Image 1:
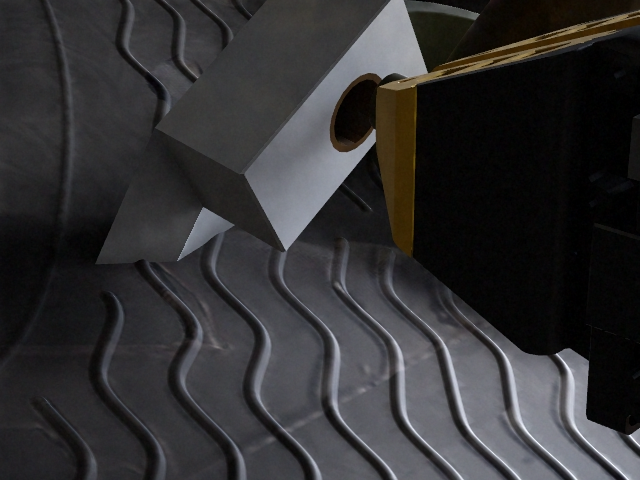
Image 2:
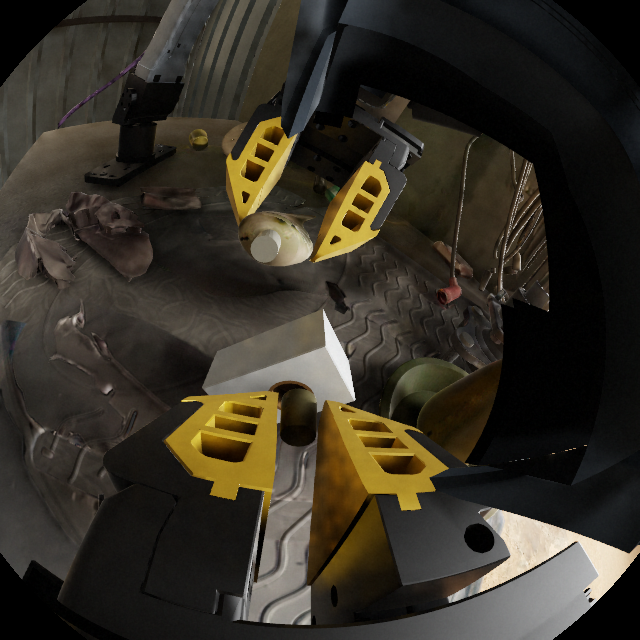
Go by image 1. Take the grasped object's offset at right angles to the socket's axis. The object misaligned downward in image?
No
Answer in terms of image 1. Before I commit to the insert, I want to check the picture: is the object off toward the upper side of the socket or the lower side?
It's off toward the upper side in the picture.
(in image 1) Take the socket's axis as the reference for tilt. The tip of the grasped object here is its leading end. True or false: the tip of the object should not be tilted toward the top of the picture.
False
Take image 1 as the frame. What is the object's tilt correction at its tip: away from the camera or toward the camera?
The tip needs 3° toward the camera.
